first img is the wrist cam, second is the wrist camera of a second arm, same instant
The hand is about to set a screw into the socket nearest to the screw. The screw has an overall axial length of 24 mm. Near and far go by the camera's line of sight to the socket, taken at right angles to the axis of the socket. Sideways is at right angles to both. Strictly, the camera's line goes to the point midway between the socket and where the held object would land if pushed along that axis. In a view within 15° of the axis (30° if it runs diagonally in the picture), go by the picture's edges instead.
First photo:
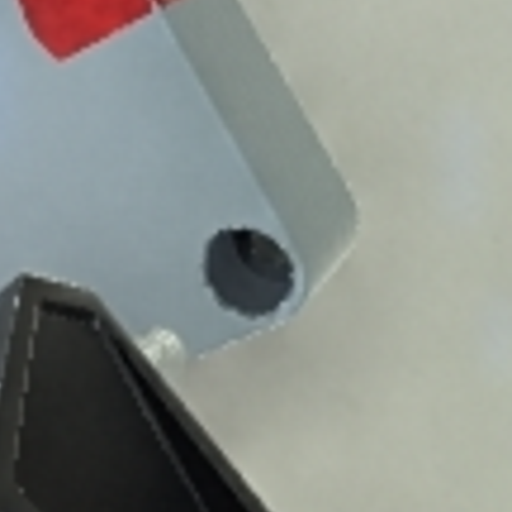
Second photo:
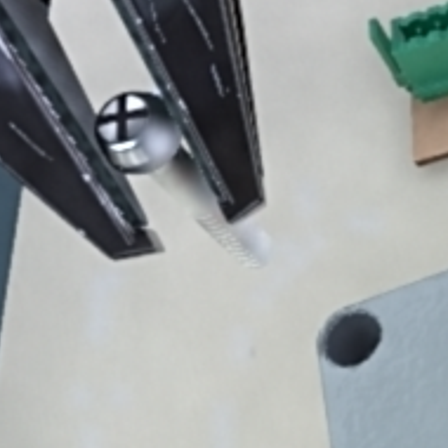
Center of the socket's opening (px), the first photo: [246, 272]
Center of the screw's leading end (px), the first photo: [167, 351]
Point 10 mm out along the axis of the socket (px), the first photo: [214, 309]
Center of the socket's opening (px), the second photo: [351, 337]
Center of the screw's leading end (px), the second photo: [259, 254]
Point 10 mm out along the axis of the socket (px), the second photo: [310, 299]
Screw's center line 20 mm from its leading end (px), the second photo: [150, 145]
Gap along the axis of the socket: 2.06 cm
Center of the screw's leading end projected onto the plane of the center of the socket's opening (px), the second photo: [354, 340]
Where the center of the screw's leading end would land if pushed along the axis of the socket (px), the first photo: [242, 268]

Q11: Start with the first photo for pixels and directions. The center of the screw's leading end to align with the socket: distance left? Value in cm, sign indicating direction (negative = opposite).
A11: -0.04

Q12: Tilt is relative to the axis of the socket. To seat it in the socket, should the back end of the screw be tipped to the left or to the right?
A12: right
